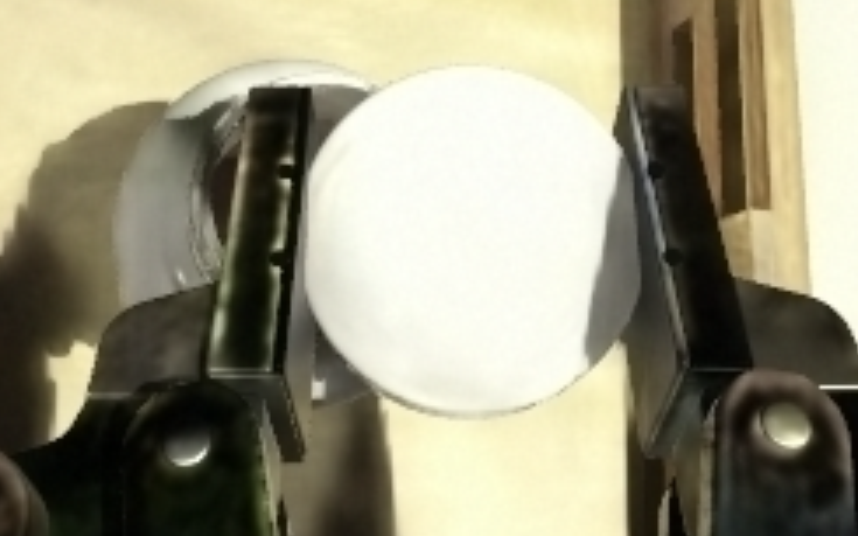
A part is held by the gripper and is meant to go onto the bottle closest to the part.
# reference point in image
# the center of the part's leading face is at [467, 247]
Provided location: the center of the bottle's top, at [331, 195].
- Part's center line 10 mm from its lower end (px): [471, 230]
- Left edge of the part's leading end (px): [302, 249]
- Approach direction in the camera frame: [-0.29, 0.27, 0.92]
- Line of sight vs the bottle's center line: 15°
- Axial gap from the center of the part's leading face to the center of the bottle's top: 14 mm
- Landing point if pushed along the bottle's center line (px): [435, 262]
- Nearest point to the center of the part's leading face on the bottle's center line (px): [353, 172]
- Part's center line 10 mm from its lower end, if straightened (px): [495, 235]

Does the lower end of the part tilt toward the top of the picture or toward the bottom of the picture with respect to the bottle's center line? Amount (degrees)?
2° down

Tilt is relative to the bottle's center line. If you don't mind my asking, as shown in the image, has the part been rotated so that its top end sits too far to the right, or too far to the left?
Its top end sits 16° too far to the left.

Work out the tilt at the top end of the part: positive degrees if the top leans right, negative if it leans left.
-16°

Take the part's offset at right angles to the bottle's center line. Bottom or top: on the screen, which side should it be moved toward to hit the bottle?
top

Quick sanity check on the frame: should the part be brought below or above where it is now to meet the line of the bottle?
Above
